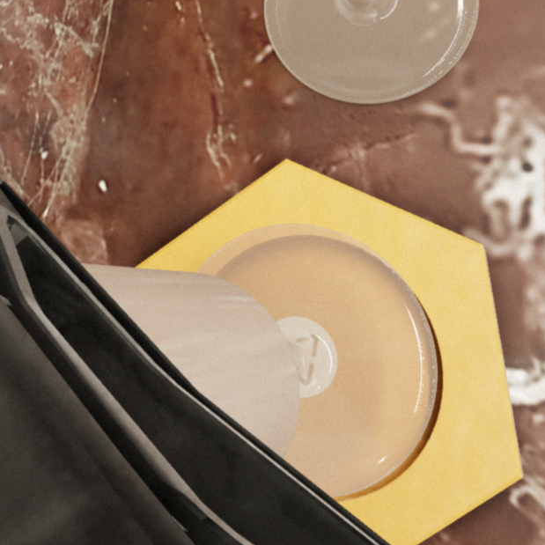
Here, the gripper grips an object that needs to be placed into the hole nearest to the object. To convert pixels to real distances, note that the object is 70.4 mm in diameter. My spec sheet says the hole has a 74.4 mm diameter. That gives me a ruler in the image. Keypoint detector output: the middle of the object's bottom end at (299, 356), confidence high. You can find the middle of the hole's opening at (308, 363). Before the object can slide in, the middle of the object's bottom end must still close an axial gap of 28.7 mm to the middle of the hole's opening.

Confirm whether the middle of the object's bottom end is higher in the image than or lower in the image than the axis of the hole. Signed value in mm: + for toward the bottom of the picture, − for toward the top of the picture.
-1.0

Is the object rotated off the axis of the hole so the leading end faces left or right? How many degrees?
1° right

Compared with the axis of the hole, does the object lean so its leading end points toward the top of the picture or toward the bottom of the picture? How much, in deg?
5° up

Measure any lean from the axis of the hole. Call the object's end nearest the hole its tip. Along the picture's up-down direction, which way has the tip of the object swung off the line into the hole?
Upward
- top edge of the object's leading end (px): (285, 224)
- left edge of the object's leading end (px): (174, 358)
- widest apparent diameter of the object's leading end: 282 px
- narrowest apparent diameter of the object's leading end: 254 px
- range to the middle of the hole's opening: 35.3 cm
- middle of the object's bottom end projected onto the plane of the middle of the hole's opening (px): (318, 359)
